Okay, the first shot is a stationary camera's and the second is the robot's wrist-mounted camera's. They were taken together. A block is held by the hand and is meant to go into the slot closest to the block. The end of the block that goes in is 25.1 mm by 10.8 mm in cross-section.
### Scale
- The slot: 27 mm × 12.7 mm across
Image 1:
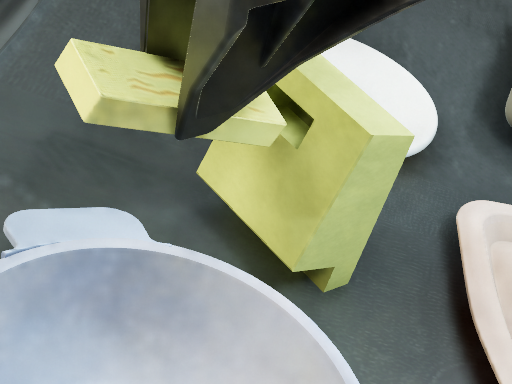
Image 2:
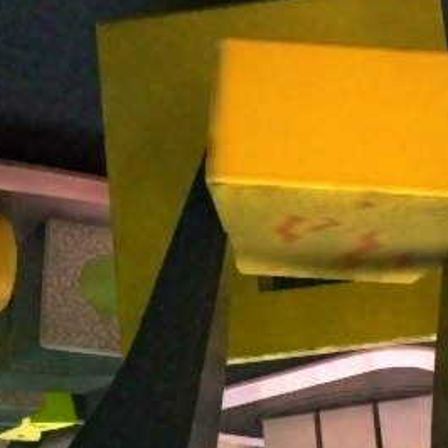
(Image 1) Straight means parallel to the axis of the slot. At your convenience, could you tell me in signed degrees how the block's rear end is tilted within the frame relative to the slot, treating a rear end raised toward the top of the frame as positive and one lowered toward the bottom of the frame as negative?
+5°

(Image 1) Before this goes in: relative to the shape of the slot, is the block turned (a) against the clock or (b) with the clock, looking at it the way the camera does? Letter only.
b

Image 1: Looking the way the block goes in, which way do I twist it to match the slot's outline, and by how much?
Counterclockwise, 10°

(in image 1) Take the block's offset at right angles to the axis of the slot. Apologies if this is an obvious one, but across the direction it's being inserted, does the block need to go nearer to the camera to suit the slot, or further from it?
further

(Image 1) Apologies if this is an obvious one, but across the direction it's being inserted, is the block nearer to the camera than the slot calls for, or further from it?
nearer

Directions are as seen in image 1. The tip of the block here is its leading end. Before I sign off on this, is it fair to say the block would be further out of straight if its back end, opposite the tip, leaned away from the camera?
Yes

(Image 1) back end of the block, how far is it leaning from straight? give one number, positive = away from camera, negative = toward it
+5°
